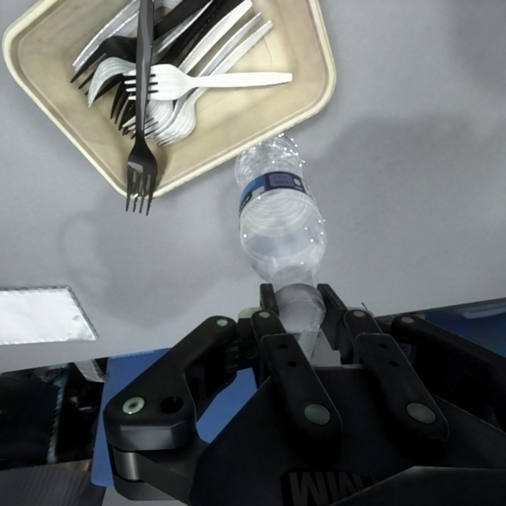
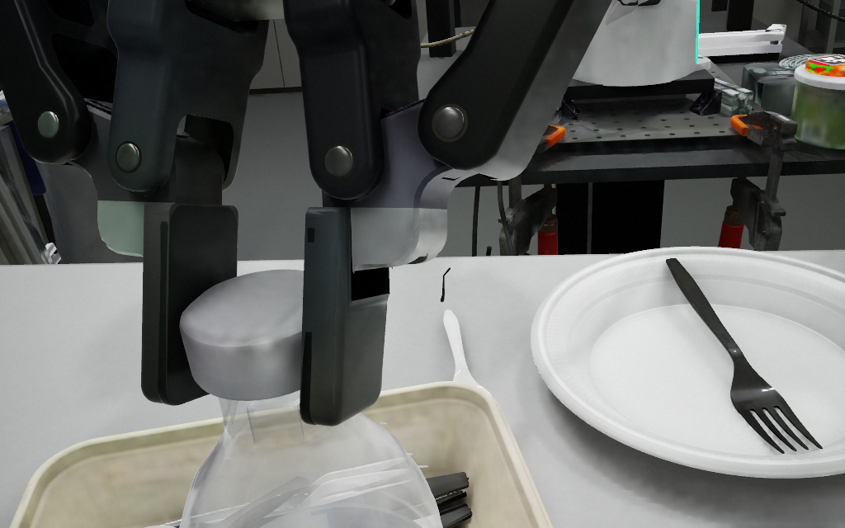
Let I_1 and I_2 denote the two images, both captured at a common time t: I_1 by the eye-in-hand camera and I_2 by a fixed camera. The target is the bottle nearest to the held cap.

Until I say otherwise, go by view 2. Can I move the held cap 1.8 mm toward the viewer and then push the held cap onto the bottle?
No. That move goes the wrong way. Shift the held cap 1.8 mm away from the viewer. Then push it straight on.
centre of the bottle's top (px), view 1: (294, 291)
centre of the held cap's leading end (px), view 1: (295, 300)
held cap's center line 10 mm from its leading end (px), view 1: (298, 314)
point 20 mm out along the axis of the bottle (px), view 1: (300, 320)
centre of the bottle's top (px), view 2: (278, 372)
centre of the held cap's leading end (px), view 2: (270, 356)
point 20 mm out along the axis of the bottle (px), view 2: (260, 284)
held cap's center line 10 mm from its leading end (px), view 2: (261, 312)
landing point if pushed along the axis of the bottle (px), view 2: (275, 378)
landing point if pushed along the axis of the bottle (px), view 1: (294, 293)
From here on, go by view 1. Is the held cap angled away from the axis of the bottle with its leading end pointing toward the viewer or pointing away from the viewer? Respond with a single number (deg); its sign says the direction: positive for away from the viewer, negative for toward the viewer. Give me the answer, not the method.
1
